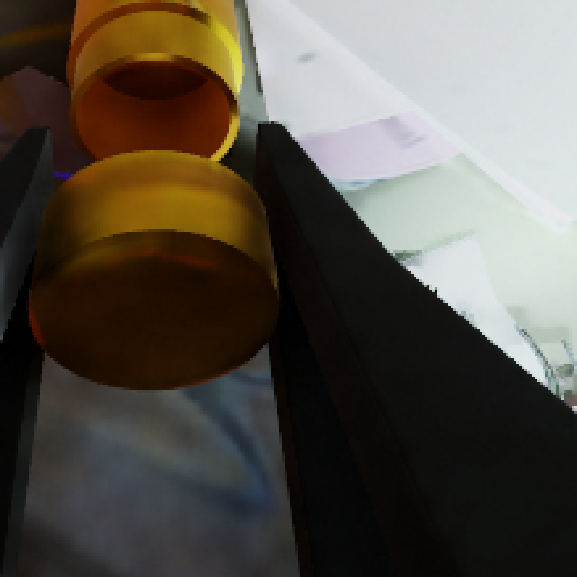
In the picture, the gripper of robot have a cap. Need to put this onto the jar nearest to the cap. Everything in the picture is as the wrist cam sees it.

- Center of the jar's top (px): (154, 120)
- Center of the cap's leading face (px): (154, 234)
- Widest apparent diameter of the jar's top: 170 px
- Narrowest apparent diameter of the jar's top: 129 px
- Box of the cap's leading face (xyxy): [40, 150, 268, 308]
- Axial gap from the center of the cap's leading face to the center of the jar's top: 17.4 mm
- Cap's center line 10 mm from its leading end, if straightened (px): (153, 309)
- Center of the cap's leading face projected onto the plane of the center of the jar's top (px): (155, 133)
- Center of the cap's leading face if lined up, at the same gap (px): (152, 221)
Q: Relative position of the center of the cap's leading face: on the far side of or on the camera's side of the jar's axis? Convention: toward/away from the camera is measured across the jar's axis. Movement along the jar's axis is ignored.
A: Far side
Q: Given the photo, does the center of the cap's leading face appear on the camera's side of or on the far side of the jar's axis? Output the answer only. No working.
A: Far side
